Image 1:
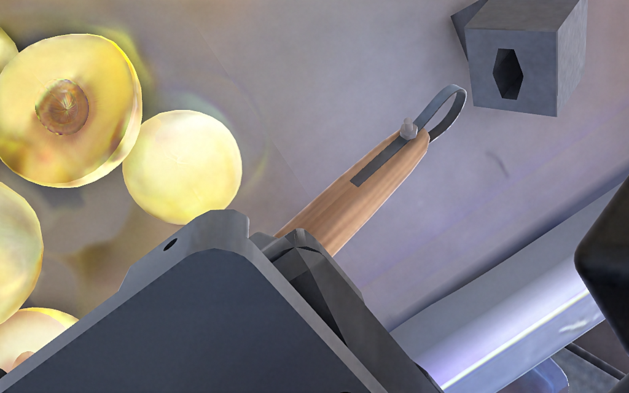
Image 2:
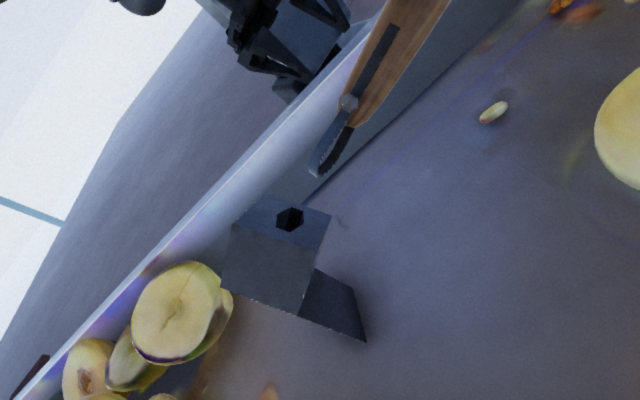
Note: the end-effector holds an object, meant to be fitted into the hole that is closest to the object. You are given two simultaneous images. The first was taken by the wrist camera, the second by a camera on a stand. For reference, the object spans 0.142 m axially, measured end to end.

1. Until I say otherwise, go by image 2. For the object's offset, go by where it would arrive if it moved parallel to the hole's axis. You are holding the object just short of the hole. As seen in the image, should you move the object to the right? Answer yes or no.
No
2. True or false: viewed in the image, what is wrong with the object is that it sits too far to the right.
True
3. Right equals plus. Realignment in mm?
-5 mm
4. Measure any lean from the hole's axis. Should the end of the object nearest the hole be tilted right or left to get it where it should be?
right
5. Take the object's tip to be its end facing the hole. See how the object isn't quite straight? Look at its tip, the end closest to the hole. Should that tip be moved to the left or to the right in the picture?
Right
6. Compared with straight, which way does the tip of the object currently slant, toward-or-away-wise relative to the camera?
Toward the camera
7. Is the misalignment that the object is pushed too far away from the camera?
No
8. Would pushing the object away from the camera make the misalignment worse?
No
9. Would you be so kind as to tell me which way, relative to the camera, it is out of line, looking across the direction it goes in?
Toward the camera
